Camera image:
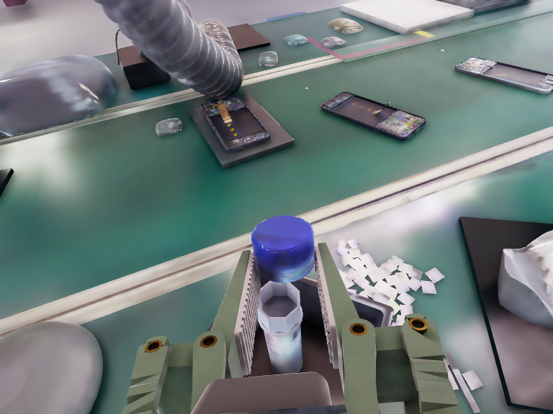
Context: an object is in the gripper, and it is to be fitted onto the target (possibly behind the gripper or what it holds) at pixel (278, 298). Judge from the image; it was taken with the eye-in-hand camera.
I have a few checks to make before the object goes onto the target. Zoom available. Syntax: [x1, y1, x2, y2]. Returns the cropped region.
[210, 200, 350, 340]
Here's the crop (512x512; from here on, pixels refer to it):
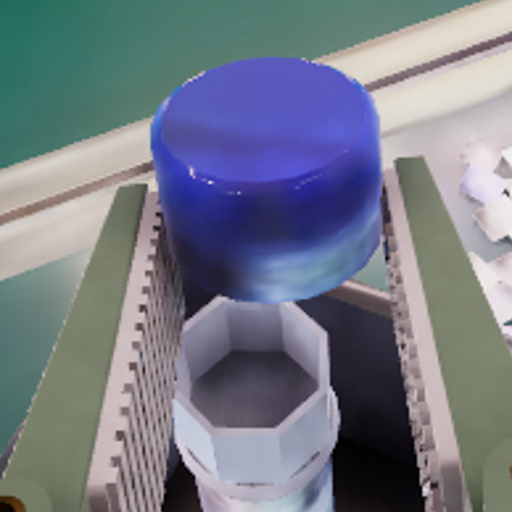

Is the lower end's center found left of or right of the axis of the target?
right
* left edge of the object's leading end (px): (165, 236)
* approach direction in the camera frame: [0.07, 0.71, 0.70]
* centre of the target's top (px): (248, 361)
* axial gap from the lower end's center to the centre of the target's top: 29.4 mm
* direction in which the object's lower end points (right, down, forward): [0.09, 0.84, 0.54]
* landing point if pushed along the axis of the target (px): (283, 322)
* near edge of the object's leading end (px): (285, 303)
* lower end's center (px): (274, 223)

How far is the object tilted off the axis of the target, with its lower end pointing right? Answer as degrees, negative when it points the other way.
0.2

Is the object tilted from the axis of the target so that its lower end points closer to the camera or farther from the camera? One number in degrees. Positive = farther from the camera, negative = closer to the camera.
-11.9

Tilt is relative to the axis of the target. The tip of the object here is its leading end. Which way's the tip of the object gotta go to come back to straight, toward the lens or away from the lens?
Away
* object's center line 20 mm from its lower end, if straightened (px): (266, 142)
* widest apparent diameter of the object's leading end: 218 px
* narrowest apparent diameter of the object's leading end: 148 px
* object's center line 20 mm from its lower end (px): (263, 123)

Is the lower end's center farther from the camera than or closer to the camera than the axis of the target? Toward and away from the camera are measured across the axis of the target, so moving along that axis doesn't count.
farther
